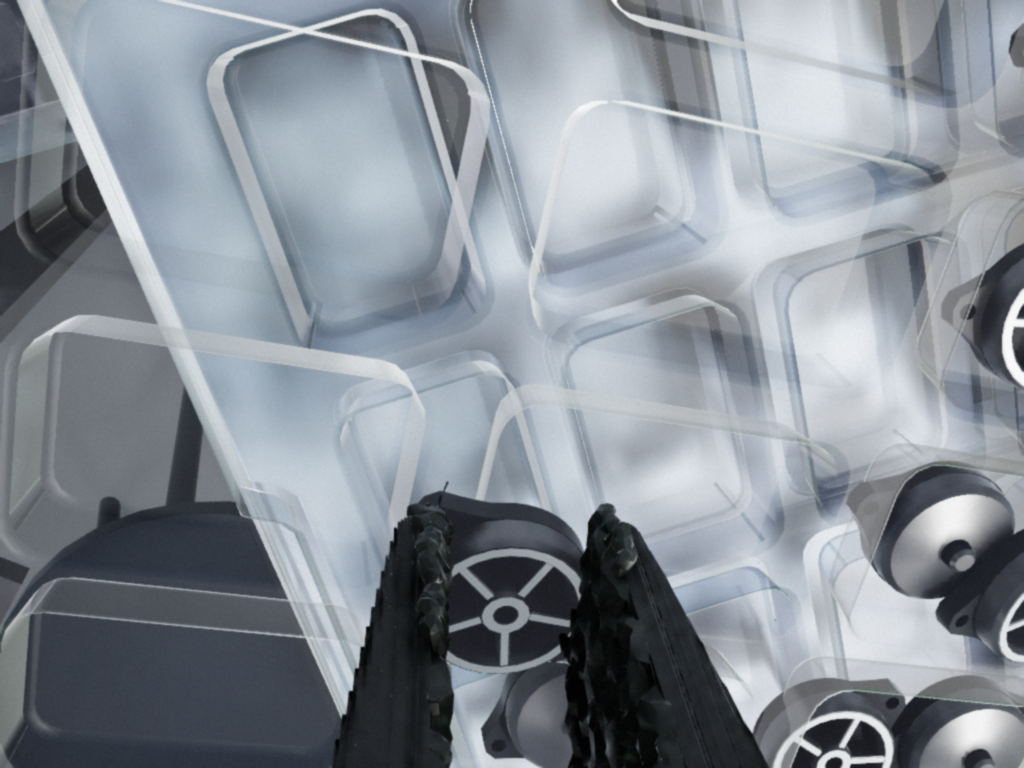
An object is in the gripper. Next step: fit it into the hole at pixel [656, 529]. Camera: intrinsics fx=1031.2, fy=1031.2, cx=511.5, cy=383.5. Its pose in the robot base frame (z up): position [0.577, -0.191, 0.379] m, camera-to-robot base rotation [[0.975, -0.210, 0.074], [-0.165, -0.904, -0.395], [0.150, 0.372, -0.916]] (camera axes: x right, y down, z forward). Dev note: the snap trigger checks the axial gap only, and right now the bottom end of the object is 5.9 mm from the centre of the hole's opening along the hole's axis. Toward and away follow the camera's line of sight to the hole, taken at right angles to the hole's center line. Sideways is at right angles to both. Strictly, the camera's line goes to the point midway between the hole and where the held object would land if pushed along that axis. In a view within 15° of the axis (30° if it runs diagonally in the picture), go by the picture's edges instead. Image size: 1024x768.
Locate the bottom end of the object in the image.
(499, 572)

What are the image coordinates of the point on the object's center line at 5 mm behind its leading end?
(504, 604)

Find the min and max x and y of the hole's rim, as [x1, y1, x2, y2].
[458, 399, 854, 640]

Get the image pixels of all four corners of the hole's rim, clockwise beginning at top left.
(507, 399), (854, 451), (784, 640), (458, 606)

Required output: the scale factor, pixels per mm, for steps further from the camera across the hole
7.2

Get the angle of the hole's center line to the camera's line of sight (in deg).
34

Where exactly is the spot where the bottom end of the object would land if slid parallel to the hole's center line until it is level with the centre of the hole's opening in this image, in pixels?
(492, 544)

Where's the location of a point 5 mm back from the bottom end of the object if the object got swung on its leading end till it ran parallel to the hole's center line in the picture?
(505, 598)

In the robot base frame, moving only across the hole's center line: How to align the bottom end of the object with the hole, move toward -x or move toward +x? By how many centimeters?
1.9 cm +x

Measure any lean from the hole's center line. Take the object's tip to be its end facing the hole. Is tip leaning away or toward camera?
toward

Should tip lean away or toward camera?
away

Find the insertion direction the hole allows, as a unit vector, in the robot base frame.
[0.00, 0.00, -1.00]

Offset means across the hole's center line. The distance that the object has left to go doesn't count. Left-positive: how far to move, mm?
-18 mm

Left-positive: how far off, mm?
18 mm

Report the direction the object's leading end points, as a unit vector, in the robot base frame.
[0.06, 0.15, -0.99]

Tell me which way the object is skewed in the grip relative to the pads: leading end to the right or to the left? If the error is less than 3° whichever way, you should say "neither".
neither

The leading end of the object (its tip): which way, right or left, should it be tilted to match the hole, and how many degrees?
Left, 5°

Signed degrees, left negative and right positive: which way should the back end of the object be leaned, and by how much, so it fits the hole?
+5°

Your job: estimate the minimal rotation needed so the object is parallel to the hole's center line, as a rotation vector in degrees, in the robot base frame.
[-9, 3, 0]
